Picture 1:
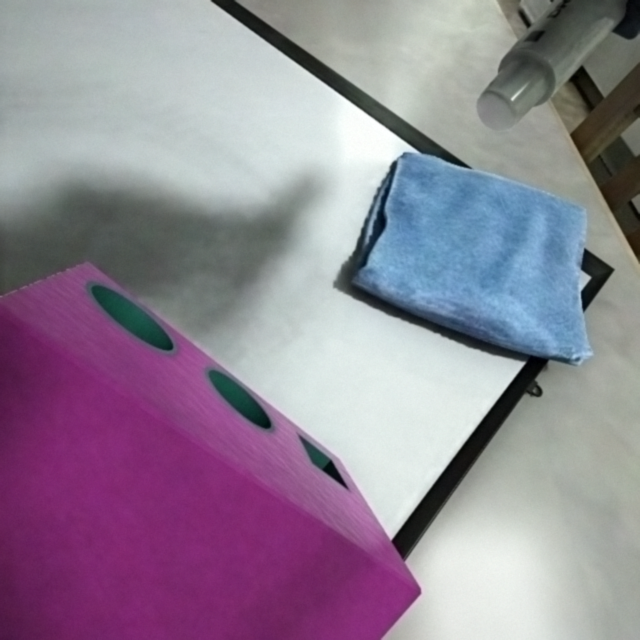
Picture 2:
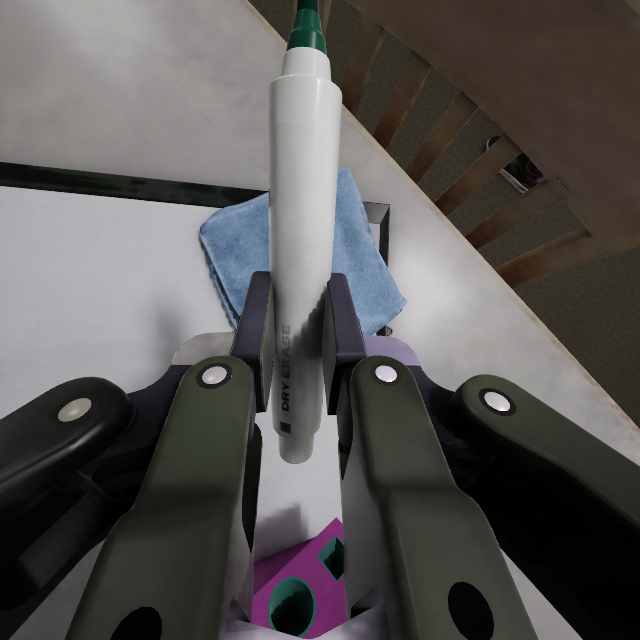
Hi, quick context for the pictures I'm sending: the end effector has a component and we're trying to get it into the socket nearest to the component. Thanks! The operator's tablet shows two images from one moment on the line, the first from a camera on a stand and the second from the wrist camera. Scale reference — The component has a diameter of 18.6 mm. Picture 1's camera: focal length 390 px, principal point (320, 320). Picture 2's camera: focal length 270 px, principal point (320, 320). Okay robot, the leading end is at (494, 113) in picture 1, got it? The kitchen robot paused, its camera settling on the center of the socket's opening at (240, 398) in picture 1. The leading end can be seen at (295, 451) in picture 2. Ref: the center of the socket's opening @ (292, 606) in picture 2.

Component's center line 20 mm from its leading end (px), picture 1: (538, 65)
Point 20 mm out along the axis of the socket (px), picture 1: (290, 345)
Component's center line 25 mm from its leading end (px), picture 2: (297, 396)
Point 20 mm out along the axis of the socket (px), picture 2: (293, 583)
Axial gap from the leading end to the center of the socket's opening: 10.77 cm
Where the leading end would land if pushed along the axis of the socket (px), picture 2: (286, 607)
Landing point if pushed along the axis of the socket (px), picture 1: (233, 391)
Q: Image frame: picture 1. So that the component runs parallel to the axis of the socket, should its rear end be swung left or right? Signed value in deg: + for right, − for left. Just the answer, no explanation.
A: 0.9
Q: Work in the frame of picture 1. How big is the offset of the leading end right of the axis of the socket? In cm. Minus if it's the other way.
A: -0.28
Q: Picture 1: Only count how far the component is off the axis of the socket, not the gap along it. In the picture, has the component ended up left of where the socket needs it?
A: Yes
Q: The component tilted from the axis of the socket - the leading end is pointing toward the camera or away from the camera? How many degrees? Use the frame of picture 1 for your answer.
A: Toward, 1.4°
